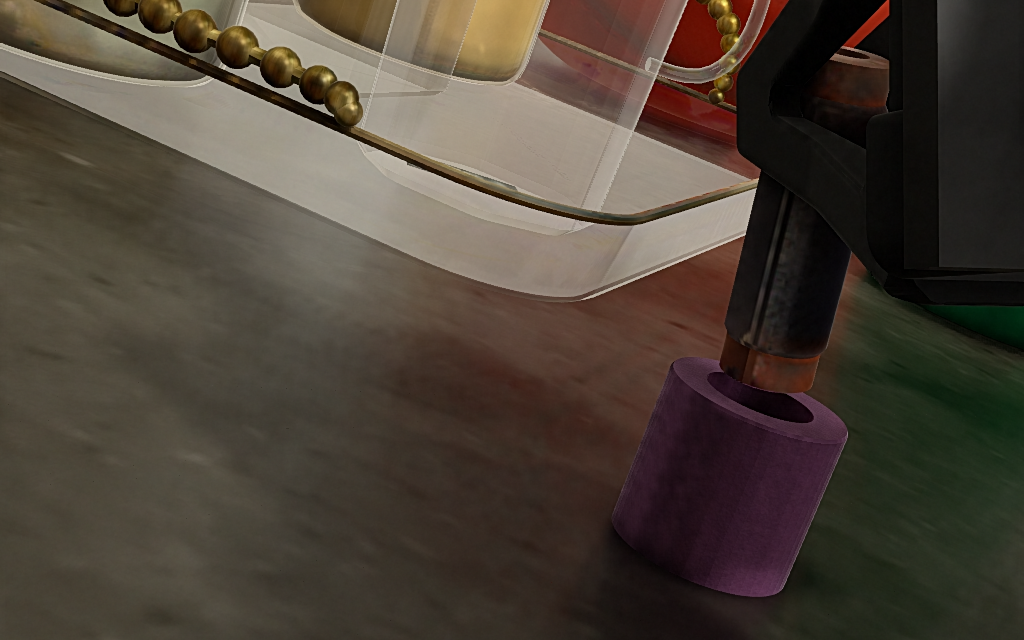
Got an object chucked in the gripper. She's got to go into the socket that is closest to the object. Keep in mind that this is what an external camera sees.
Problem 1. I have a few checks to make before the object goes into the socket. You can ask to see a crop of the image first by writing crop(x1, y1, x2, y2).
crop(484, 30, 1024, 570)
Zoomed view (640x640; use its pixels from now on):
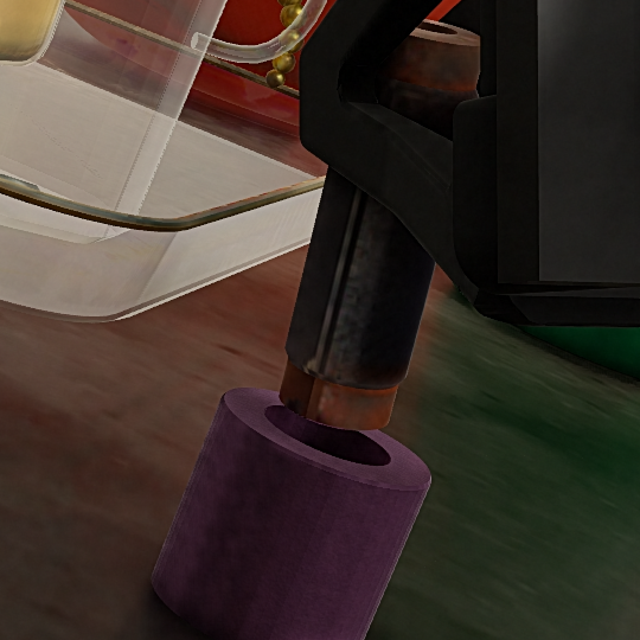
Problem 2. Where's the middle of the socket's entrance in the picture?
(327, 435)
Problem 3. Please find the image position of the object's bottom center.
(332, 410)
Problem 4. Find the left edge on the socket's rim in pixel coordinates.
(264, 409)
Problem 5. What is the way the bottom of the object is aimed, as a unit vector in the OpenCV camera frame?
[-0.18, 0.93, 0.32]
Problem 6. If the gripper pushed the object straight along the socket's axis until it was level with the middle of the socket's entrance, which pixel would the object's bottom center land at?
(323, 433)
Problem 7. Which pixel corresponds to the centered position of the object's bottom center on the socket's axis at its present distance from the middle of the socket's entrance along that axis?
(336, 412)
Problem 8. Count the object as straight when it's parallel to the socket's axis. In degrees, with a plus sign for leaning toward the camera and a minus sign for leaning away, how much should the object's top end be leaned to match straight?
-5°
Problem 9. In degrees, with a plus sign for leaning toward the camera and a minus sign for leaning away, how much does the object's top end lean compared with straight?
+5°
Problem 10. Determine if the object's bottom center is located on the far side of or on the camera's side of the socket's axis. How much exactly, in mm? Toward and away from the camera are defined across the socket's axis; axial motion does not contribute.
0 mm
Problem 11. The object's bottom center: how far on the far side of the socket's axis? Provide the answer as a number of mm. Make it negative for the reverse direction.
0
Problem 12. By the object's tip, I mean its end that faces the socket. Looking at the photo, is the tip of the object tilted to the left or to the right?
To the right.
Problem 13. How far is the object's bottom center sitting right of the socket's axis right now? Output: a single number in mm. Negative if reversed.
-1
